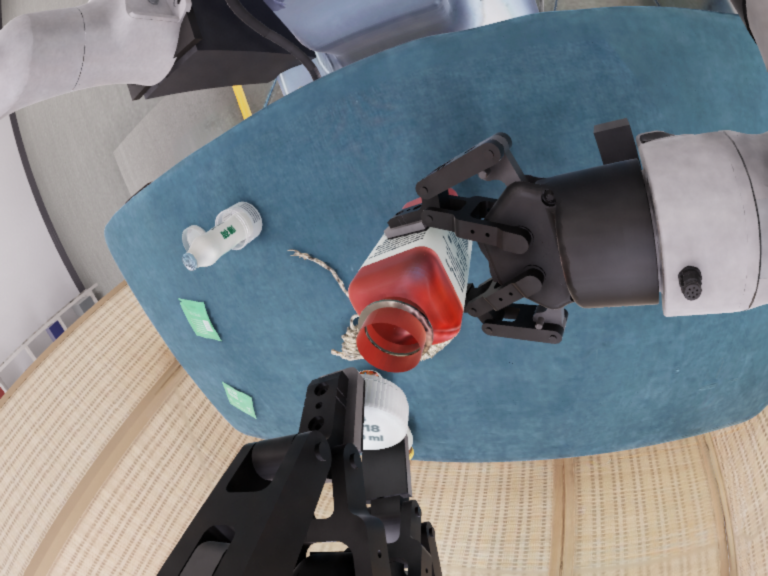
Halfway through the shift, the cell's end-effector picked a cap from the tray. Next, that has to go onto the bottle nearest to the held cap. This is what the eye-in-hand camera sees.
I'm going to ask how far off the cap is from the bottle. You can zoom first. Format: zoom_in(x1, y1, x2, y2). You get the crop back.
zoom_in(220, 240, 450, 470)
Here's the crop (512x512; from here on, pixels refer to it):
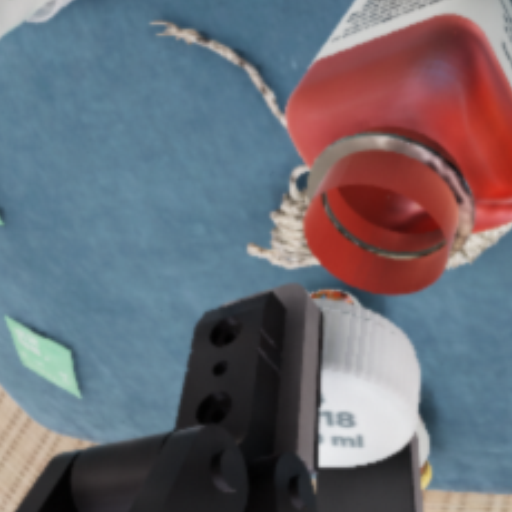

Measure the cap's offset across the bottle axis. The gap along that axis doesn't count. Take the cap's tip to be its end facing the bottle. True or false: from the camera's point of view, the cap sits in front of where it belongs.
False

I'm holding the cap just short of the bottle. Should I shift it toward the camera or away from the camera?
I should shift it toward the camera.

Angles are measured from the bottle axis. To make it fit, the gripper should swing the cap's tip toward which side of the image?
Right

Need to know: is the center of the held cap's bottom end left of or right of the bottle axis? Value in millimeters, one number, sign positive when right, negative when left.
-0.8

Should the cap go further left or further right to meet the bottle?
right

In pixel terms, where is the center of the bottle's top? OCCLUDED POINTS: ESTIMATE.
(388, 207)

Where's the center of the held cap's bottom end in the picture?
(324, 355)

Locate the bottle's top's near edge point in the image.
(414, 143)

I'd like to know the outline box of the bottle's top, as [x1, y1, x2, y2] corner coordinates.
[306, 135, 475, 269]

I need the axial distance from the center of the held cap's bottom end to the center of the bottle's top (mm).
42.6 mm

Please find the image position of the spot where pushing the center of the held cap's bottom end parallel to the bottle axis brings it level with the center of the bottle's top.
(377, 225)
